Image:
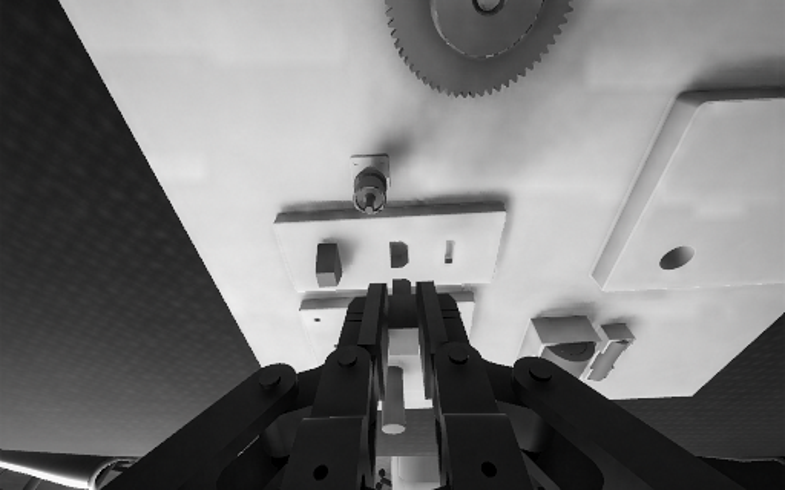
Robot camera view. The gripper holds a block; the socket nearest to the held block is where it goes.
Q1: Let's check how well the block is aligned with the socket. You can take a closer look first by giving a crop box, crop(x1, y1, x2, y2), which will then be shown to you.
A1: crop(290, 190, 490, 390)
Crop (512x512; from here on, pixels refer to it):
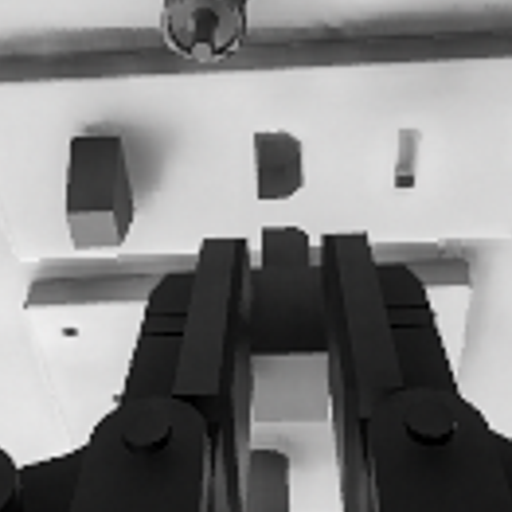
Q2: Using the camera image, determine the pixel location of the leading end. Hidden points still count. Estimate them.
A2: [286, 256]
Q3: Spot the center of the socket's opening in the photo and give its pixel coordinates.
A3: [279, 166]
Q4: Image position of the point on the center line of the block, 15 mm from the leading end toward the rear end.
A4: [288, 328]
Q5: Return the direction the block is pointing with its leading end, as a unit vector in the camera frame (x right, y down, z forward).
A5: [0.00, -0.70, 0.72]
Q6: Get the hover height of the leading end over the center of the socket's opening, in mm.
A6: 29.9
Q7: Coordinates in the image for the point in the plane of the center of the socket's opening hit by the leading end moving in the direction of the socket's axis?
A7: [279, 152]
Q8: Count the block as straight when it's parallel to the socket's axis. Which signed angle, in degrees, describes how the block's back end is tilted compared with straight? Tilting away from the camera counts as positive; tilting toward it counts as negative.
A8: +6°
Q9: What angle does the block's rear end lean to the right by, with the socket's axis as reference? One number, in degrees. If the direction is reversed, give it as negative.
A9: -2
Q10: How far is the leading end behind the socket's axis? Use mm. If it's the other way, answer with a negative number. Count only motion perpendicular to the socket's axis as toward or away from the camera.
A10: -3.8
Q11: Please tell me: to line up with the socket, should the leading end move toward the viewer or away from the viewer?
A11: Away
